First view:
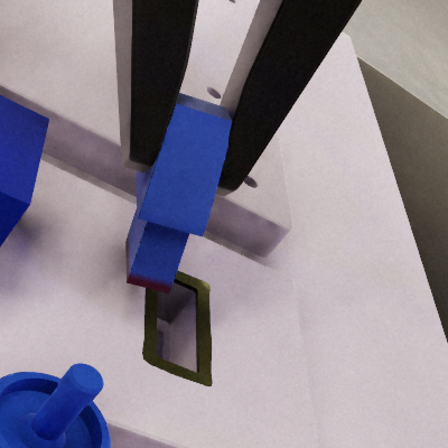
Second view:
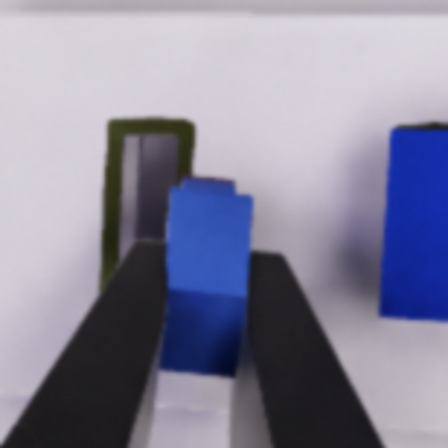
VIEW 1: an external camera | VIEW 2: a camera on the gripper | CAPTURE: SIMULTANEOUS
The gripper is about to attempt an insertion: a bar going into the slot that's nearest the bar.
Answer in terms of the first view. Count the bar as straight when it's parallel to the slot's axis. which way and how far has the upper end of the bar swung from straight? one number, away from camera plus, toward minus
+13°
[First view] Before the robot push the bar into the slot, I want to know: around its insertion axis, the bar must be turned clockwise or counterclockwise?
Counterclockwise
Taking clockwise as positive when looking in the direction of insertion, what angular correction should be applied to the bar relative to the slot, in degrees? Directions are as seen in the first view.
-5°
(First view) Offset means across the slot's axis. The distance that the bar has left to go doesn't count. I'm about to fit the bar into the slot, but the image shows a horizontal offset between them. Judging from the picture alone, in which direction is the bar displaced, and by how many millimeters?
Left, 8.9 mm.
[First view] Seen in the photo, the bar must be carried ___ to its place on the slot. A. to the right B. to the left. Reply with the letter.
A
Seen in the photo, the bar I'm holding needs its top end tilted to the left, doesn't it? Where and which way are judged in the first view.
No
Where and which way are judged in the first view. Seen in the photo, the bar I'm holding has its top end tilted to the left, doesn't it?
Yes
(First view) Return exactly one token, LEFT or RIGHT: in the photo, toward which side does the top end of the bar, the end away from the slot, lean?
LEFT
